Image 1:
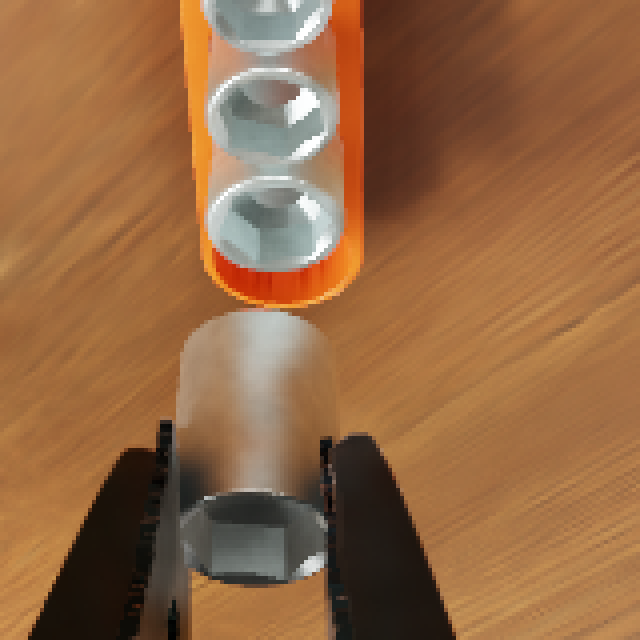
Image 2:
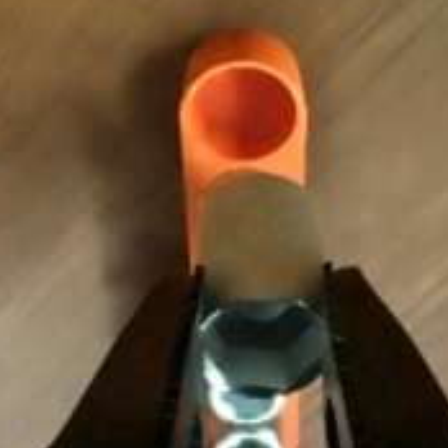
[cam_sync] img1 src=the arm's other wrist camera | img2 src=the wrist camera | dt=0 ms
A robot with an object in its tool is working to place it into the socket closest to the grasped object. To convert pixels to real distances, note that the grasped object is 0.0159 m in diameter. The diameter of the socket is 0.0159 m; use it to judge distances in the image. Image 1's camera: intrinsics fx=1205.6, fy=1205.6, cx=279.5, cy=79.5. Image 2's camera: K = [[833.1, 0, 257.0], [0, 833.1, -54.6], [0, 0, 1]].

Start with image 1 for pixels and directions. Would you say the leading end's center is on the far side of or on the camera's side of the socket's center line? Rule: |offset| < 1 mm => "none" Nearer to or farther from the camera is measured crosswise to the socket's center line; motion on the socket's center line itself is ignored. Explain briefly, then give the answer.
Image 1: leading end at (259, 358), socket at (283, 258)
Image 2: leading end at (259, 219), socket at (242, 114)
Let g be the gap along the axis, d the offset away from image 1's camera, and s the offset to the right in image 1
s ≈ -2.4 mm
In image 1 it looks 10.1 mm out along the axis: 0.74 g + 0.67 d + 0.01 s = 10.1
In image 2 it looks 13.5 mm out along the axis: 0.52 g - 0.85 d - 0.03 s = 13.5
Solving: g = 18.0 mm, d = -4.8 mm
Final answer: camera's side
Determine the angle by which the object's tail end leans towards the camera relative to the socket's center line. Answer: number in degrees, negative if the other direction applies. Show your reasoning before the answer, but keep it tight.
If it were straight, the object would be seen about 52° from end-on
It's seen about 50° from end-on
Its tail end leans 52 - 50 = 2° towards the camera, so its leading end points away from the camera
Final answer: 2
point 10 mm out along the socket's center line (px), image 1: (282, 327)
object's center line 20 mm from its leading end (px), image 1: (253, 537)
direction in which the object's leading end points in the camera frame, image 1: [0.01, -0.61, 0.79]
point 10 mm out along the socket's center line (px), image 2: (242, 153)
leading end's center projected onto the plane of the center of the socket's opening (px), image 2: (257, 142)
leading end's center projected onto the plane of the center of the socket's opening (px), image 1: (262, 230)
